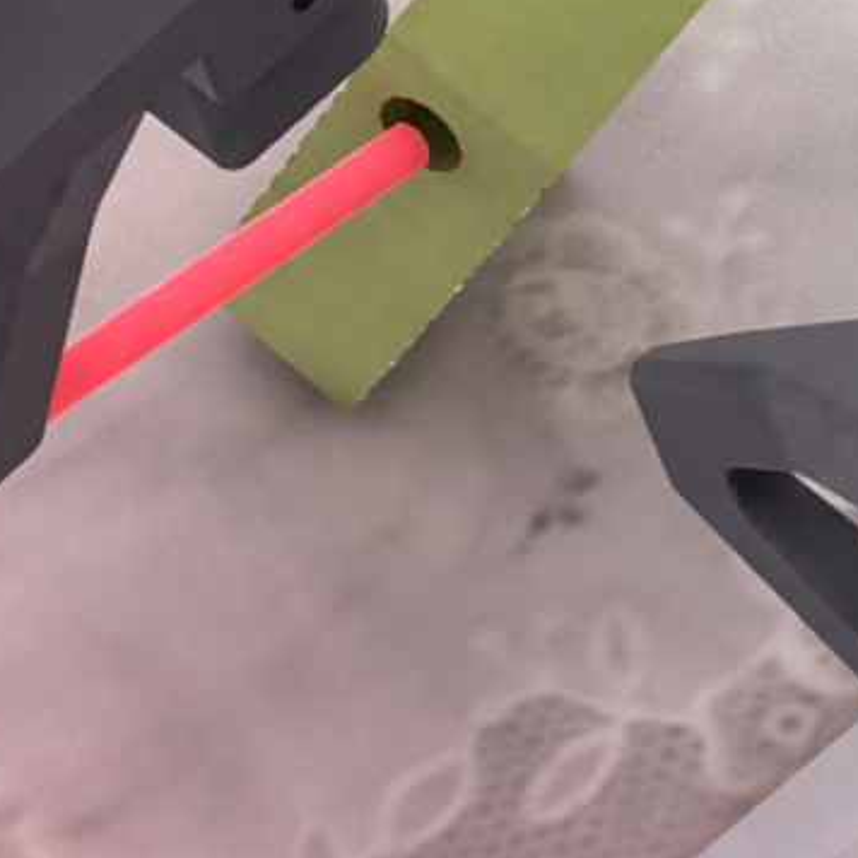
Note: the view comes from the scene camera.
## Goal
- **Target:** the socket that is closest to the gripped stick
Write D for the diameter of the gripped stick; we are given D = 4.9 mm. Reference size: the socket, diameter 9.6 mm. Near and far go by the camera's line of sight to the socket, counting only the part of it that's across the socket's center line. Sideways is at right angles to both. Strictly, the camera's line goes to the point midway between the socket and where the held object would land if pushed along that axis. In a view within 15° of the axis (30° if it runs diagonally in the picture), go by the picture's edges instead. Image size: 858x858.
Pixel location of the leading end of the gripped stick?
(415, 142)
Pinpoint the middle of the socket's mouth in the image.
(420, 134)
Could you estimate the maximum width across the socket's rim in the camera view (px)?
100 px
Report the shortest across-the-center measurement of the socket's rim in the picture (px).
51 px
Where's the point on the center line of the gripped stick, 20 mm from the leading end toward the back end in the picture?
(259, 247)
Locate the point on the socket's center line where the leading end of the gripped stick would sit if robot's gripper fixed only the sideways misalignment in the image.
(413, 143)
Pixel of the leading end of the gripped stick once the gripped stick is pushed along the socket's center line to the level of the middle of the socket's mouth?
(422, 133)
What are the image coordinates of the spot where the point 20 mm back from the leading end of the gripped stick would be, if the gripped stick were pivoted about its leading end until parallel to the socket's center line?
(295, 279)
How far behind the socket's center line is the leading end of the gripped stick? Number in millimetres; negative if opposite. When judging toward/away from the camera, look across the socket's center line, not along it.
0
